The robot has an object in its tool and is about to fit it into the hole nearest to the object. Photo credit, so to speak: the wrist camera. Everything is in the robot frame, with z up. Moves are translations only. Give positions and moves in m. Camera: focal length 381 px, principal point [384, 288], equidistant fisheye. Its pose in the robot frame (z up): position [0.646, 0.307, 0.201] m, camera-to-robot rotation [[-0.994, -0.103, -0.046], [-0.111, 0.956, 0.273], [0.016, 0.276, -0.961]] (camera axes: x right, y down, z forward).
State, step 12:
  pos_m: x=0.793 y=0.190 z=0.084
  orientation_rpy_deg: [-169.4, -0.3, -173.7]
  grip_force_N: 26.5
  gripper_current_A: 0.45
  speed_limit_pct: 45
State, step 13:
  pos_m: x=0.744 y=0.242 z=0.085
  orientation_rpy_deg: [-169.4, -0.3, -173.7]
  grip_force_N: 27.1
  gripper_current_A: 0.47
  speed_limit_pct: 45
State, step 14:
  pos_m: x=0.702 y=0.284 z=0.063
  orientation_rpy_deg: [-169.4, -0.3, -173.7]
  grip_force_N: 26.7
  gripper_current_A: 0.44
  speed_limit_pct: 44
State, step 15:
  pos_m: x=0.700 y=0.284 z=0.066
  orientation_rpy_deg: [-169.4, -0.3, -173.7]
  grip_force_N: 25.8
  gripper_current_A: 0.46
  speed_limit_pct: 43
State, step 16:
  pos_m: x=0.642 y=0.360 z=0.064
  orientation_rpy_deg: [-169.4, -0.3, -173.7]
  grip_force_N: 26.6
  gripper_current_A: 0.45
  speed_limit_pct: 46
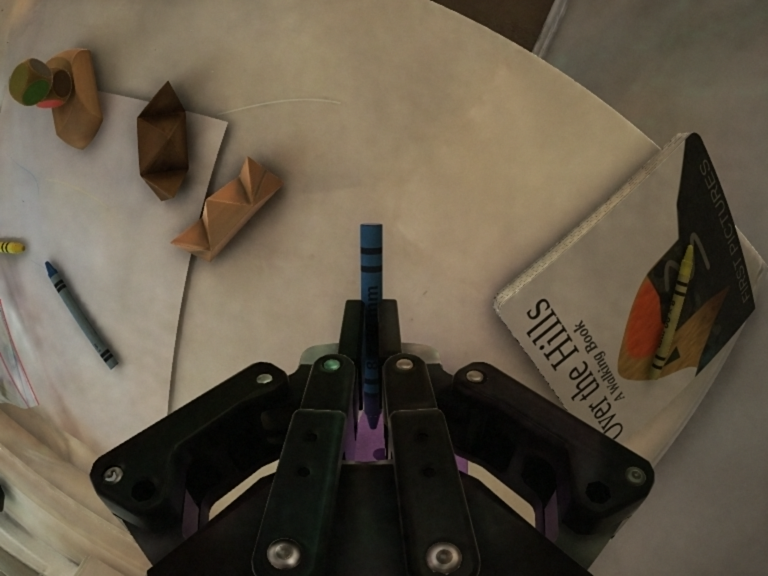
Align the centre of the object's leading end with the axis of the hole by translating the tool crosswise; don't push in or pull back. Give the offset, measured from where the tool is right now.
x=-0.005 y=0.000 z=0.007

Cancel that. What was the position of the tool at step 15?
x=0.700 y=0.284 z=0.066
